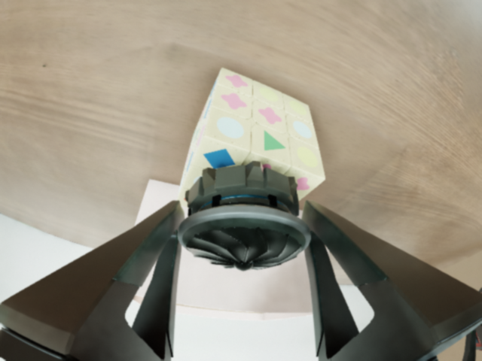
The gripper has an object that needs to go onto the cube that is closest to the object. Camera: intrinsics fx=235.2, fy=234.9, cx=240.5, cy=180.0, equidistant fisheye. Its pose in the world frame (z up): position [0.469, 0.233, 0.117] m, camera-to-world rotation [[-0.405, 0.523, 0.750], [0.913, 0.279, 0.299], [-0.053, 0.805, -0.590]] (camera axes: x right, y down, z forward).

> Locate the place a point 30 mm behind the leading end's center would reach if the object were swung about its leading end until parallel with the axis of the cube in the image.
(239, 263)

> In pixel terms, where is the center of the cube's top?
(242, 194)

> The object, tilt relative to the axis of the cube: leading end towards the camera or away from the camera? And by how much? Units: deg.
0°

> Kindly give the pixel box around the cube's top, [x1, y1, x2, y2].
[174, 135, 327, 228]

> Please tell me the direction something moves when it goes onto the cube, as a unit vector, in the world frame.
[0.00, 0.00, -1.00]

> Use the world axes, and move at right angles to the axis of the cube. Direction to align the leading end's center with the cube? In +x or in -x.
+x

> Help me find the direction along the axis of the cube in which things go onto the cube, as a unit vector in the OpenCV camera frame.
[0.05, -0.81, 0.59]

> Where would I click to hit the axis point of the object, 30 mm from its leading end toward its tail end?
(244, 263)

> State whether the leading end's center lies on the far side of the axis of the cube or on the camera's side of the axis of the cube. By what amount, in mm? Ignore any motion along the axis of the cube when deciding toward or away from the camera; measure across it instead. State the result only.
Camera's side, 6.6 mm

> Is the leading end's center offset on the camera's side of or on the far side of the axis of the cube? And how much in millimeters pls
Camera's side, 6.6 mm

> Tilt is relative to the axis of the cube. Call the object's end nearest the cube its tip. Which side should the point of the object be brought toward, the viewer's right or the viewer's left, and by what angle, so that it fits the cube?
The viewer's right, 4°

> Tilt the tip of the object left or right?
Right

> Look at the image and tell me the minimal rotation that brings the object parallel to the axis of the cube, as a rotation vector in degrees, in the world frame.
[3, 1, 0]

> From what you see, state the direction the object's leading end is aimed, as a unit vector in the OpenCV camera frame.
[-0.01, -0.81, 0.59]

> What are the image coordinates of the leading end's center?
(243, 197)

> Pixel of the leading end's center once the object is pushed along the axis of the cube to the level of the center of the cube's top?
(243, 186)

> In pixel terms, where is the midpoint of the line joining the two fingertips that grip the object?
(243, 216)

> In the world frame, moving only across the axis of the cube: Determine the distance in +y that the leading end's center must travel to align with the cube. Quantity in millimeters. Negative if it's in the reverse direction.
2.4
